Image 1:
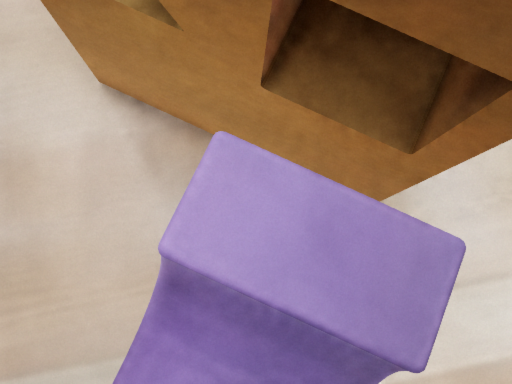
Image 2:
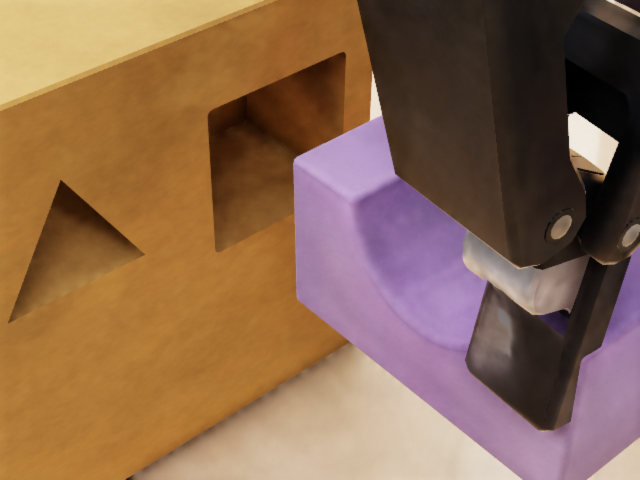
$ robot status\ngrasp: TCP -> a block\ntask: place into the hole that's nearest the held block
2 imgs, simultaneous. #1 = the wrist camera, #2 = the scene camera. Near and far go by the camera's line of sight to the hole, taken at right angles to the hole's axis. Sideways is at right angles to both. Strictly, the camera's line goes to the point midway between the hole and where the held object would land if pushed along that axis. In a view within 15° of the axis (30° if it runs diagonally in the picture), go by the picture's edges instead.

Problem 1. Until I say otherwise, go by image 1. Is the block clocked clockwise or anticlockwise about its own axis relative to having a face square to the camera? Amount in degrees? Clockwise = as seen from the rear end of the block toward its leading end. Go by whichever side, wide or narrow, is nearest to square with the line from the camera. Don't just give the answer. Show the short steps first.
Across its leading end, its midline runs from [219, 163] to [413, 251]
Square to the camera, that would run from [220, 166] to [417, 250]
So it's rolled about 6° clockwise
=> Clockwise, 6°

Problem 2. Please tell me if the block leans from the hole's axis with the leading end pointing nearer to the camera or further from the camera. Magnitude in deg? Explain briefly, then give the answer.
If it were straight, the block would be seen about 78° from end-on
It's seen about 76° from end-on
Its rear end leans 78 - 76 = 2° nearer to the camera, so its leading end points further from the camera
=> Further, 2°

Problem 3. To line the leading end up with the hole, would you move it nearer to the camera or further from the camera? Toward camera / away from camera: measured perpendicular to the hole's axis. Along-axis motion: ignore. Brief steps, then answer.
Image 1: leading end at [315, 207], hole at [358, 86]
Image 2: leading end at [358, 196], hole at [279, 153]
Let g be the gap along the axis, d the offset away from image 1's camera, and s the offset to the right in image 1
s ≈ 1.7 mm
In image 1 it looks 21.7 mm out along the axis: 0.89 g + 0.46 d - 0.01 s = 21.7
In image 2 it looks -2.7 mm across the axis (down is positive): 0.56 d - 0.83 s = -2.7
Solving: g = 25.6 mm, d = -2.3 mm
=> Further

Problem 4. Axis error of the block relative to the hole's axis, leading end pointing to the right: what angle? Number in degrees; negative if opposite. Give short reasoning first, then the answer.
Leading end at [315, 207]
30 mm back along its center line: [245, 371]
If it were straight, that would be at [244, 369]
The difference has a component of 1.5 px to the right
At about 6.16 px/mm, that's 1.5 / 6.16 = 0.2 mm
Its rear end leans asin(0.2 / 30) = 0° that way
=> 0

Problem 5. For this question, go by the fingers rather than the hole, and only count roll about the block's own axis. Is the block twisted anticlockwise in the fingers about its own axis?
Yes
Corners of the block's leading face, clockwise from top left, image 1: [216, 124], [473, 240], [376, 258], [220, 186]
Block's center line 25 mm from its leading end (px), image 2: [439, 252]
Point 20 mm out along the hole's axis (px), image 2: [336, 195]
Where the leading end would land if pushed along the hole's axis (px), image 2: [285, 142]
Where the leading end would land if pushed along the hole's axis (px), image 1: [369, 84]

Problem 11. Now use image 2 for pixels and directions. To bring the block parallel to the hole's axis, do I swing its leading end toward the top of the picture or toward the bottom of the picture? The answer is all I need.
Up

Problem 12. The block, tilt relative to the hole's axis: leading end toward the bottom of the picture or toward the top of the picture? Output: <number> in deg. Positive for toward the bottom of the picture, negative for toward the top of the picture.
2
